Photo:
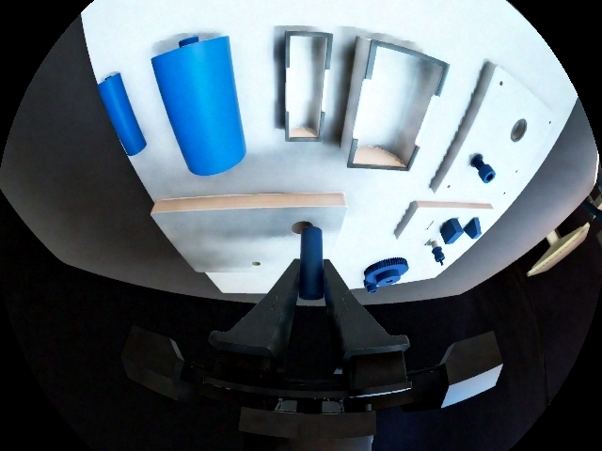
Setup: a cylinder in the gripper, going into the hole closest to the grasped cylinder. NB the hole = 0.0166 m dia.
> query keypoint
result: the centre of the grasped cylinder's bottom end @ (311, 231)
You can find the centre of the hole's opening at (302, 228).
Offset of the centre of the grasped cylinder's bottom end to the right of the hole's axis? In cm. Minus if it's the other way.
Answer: 0.65

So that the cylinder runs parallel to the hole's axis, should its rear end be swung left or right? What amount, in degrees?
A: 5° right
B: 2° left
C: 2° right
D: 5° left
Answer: A

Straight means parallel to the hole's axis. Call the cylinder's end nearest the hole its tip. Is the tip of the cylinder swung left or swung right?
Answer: It's swung right.

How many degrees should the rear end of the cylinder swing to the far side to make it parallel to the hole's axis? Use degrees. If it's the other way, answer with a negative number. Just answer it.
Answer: -2

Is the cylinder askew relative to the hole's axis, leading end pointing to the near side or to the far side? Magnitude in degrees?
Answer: 2° to the near side

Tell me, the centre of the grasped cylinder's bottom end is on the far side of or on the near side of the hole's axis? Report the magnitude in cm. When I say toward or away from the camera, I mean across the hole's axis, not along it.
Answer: 0.18 cm to the near side

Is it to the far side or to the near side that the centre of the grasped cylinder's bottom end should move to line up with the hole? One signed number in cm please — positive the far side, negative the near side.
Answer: 0.18
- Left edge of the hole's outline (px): (291, 229)
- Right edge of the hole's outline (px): (313, 227)
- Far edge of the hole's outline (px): (303, 234)
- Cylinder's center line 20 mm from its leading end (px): (311, 256)
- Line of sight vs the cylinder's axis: 58°
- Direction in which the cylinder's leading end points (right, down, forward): [0.03, -0.83, 0.56]
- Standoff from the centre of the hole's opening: 0.53 cm
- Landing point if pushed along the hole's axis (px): (310, 226)
